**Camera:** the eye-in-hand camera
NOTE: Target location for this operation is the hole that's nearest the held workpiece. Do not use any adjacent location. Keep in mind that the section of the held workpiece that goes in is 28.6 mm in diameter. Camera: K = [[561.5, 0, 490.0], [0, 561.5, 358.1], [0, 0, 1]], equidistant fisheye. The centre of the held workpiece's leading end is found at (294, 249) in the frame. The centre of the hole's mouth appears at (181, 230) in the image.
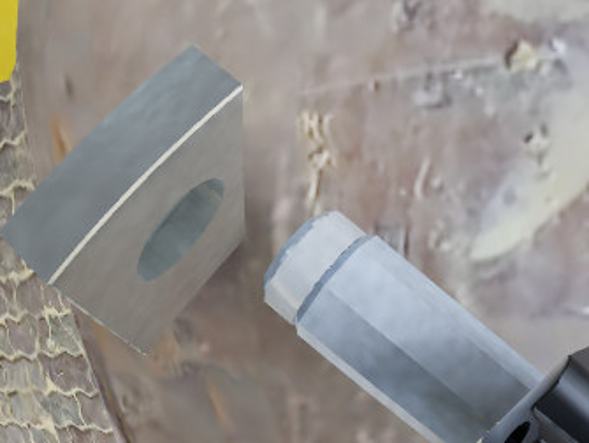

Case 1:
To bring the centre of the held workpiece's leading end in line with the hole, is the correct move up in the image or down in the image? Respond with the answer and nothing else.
Down

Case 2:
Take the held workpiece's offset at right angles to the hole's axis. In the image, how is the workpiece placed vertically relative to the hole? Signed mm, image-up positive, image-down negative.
+14.6 mm

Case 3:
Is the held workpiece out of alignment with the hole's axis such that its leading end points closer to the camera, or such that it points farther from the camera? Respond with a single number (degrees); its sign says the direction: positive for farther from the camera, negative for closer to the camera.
4

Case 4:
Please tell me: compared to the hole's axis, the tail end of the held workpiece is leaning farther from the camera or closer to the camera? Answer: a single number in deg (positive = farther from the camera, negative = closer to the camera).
-4

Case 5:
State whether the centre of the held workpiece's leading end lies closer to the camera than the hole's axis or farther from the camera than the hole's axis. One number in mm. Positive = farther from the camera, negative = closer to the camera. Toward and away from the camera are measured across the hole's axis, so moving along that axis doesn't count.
-1.2

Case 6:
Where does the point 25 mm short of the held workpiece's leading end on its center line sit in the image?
(369, 313)

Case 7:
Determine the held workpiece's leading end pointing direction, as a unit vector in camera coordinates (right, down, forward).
[-0.76, -0.63, -0.17]

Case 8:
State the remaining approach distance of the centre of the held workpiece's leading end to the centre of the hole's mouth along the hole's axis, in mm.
27.0 mm

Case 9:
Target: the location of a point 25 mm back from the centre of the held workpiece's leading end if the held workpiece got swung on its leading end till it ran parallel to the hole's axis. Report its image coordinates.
(370, 313)

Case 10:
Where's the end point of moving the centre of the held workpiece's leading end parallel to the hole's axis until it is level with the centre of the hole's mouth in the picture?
(217, 184)

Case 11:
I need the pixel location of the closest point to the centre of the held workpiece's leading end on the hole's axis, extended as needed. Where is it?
(257, 295)
